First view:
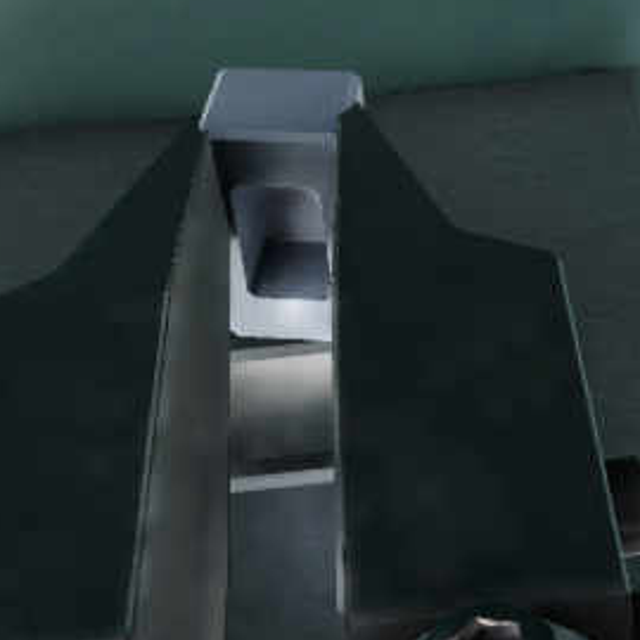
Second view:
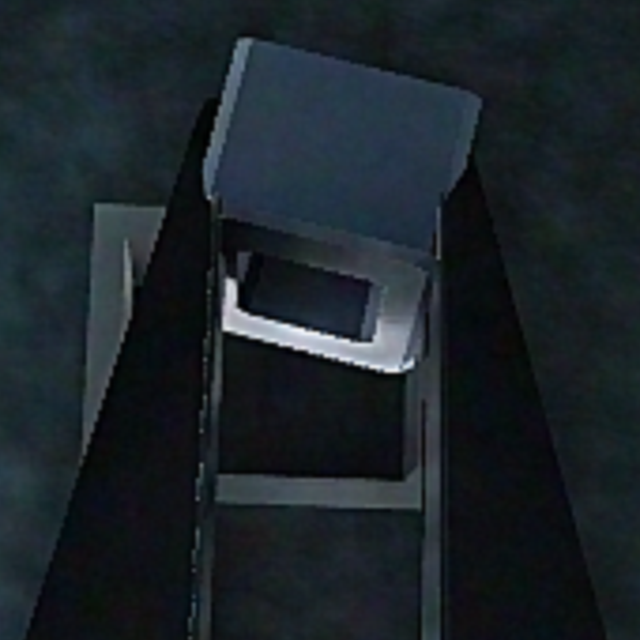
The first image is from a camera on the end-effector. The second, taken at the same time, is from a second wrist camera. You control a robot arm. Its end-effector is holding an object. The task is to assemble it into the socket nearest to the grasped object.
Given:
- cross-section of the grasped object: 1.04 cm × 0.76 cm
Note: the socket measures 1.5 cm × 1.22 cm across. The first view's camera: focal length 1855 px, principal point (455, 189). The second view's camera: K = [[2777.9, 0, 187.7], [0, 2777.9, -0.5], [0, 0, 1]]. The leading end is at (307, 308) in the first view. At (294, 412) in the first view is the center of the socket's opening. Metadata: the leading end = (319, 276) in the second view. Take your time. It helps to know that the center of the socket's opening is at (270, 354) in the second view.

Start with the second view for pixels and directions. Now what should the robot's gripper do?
Twist the object 12° anticlockwise, as seen from its tail end. Shift the object 2.2 mm to the left and 1.7 mm toward the bottom of the picture. Then push it straight in.

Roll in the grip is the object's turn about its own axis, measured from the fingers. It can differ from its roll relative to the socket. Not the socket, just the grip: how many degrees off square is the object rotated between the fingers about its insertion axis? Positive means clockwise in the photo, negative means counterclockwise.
12°

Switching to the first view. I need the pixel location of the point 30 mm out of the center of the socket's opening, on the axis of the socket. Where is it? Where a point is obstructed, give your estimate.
(243, 111)

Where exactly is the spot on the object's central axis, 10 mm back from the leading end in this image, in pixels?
(292, 208)

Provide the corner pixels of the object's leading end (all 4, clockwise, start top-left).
(251, 272), (383, 278), (366, 347), (230, 340)

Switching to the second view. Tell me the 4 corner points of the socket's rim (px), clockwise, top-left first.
(126, 231), (421, 241), (418, 481), (115, 470)

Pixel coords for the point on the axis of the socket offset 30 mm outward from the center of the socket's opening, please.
(283, 191)

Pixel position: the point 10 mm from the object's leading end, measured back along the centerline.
(328, 216)

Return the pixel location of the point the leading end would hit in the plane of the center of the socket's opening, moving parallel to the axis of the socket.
(313, 321)

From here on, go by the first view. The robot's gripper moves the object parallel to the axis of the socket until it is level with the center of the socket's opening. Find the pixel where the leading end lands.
(320, 392)

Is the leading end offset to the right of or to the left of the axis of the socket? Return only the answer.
Right

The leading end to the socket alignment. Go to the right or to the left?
Left

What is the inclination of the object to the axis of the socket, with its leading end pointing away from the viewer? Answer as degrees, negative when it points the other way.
-1
